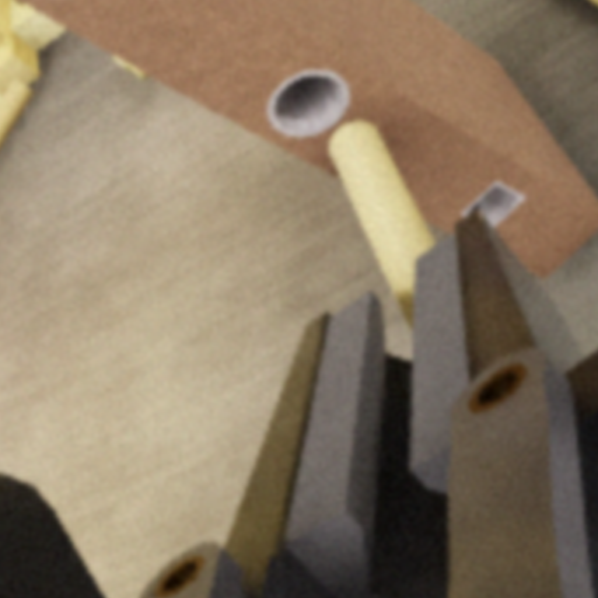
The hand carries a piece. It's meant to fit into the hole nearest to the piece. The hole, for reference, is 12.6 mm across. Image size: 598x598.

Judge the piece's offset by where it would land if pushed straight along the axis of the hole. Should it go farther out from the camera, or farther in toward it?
Farther in toward the camera, 9.3 mm.
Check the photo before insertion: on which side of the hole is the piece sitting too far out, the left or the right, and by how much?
The right, 4.2 mm
